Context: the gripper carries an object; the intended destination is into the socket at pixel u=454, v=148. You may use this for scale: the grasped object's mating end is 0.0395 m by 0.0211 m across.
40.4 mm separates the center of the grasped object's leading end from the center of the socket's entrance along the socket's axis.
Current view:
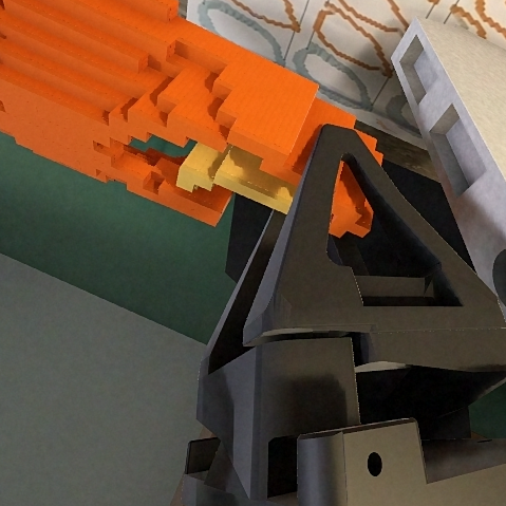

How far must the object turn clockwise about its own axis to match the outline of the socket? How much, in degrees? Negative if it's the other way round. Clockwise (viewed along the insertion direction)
-4
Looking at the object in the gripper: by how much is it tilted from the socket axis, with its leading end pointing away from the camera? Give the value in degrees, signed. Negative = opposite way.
-12
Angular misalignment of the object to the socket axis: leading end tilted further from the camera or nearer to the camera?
nearer
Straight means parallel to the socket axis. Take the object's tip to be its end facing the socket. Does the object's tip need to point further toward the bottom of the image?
No
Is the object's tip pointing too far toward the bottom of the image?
Yes
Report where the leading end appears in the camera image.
(374, 192)
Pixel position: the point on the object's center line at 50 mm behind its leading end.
(266, 143)
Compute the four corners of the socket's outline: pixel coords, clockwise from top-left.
(452, 102), (487, 170), (457, 198), (428, 131)
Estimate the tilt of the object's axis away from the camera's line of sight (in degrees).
73°
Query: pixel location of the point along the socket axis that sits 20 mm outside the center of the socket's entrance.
(419, 143)
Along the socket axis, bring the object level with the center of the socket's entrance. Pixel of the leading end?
(450, 199)
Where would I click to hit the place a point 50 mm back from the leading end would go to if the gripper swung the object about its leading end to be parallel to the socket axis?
(257, 182)
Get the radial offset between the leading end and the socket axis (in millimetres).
24 mm
